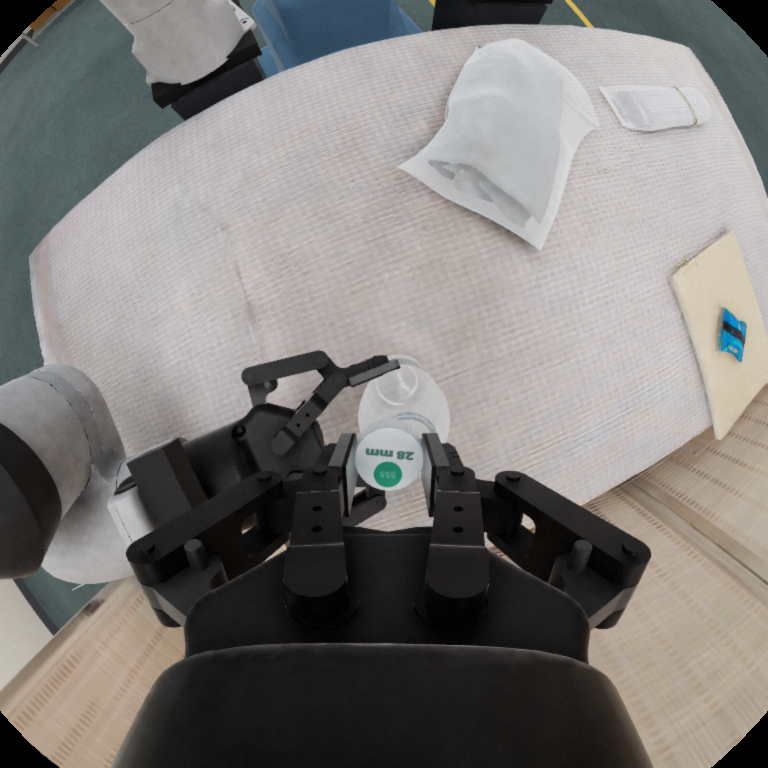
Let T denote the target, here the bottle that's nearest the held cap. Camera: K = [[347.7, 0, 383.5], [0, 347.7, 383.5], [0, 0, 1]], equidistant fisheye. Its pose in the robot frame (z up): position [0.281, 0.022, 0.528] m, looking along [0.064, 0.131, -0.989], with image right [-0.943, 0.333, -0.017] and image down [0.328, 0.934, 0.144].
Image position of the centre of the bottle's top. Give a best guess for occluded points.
(409, 452)
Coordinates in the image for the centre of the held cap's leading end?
(389, 450)
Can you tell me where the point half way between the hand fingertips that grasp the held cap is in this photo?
(389, 458)
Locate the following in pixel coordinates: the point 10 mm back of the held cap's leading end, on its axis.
(389, 457)
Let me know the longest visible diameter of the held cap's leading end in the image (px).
66
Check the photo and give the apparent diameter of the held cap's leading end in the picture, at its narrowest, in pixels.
62
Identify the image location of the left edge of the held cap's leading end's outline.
(356, 452)
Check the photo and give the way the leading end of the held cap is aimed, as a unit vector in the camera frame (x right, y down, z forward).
[0.01, -0.14, 0.99]
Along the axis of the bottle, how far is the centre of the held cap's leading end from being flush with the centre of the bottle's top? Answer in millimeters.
4.2 mm
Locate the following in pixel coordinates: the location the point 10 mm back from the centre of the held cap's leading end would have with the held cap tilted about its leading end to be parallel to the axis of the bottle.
(389, 457)
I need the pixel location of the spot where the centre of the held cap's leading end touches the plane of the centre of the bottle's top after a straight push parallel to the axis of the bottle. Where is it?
(389, 447)
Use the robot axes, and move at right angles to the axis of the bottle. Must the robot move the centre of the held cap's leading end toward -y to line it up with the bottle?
No
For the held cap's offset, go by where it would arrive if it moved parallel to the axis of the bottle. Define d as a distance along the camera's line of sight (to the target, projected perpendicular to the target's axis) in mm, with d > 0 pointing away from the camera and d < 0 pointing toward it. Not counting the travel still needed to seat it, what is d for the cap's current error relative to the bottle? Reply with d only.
-3.4
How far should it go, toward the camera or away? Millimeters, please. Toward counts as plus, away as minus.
-3.4 mm
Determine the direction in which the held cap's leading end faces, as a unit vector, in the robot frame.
[0.01, 0.00, -1.00]
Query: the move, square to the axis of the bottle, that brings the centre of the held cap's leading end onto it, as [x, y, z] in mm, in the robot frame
[-8.4, 5.7, 0.0]
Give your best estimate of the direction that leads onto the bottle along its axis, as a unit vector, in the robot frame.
[0.00, 0.00, -1.00]
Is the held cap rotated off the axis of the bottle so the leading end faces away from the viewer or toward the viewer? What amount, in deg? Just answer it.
0°
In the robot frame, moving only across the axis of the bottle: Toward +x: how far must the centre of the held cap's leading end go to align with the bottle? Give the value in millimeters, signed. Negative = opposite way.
-8.4
